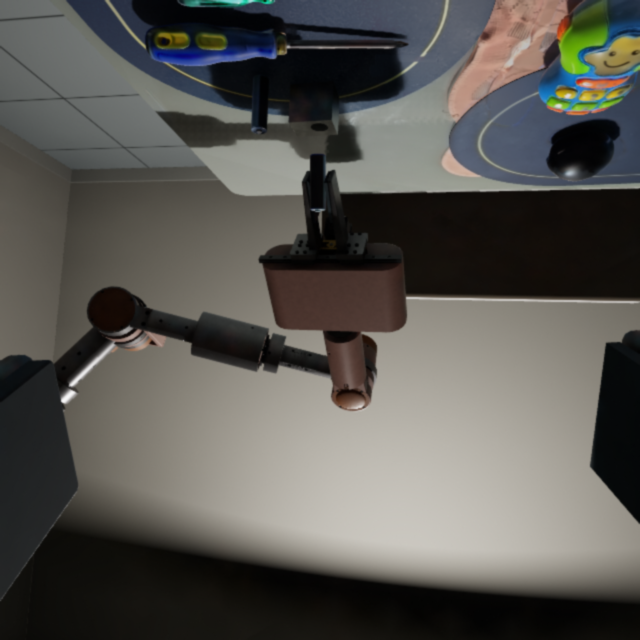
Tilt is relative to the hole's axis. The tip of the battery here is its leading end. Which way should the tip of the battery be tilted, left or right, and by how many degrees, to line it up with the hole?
Right, 3 degrees
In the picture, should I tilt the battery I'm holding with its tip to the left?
No
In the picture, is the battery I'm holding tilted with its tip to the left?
Yes
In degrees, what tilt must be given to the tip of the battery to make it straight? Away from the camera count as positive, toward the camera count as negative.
+12°
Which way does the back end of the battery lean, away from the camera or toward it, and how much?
Away from the camera, 12 degrees.
